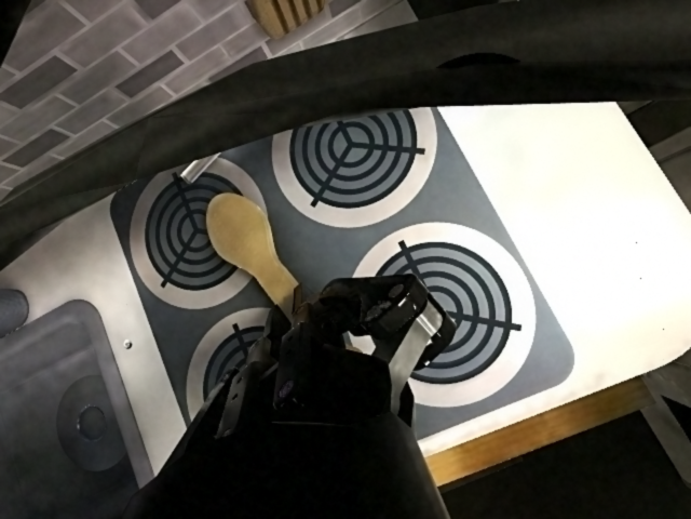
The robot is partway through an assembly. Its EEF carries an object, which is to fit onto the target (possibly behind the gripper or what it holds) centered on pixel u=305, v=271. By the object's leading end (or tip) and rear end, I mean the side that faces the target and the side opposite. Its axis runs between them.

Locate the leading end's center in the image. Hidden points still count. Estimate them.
(282, 290)
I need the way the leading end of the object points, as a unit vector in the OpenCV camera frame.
[0.18, 0.06, 0.98]
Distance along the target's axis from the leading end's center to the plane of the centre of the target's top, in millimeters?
11 mm
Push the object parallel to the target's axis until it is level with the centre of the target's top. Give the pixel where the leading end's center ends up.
(288, 289)
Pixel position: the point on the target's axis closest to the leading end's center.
(300, 270)
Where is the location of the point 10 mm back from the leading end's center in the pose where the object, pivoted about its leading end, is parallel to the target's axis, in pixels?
(276, 290)
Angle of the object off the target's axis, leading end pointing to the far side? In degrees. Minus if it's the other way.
0
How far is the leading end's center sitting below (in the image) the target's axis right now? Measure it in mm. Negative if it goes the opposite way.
13
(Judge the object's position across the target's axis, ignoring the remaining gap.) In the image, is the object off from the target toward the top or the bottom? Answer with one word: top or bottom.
bottom
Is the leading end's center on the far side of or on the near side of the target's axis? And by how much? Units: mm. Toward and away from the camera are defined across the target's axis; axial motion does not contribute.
13 mm to the far side
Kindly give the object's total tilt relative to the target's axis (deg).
1
